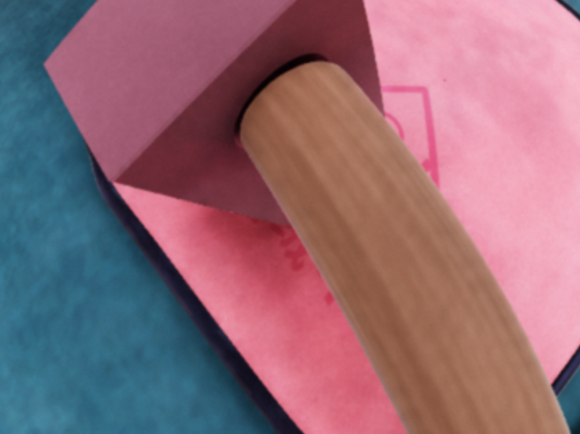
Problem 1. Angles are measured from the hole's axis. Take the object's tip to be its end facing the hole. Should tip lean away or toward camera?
toward
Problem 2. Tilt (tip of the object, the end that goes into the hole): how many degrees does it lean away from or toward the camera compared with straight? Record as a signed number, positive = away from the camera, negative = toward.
3°
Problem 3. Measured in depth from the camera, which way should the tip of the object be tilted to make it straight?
Toward the camera
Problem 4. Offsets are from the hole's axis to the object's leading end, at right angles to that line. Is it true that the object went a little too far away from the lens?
No
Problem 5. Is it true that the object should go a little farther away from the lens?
Yes
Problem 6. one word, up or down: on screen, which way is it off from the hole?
up
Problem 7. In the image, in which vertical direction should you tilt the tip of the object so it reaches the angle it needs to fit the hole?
Down
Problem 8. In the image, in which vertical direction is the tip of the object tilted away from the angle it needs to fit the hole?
Up
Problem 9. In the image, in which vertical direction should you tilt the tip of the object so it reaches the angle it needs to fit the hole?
Down
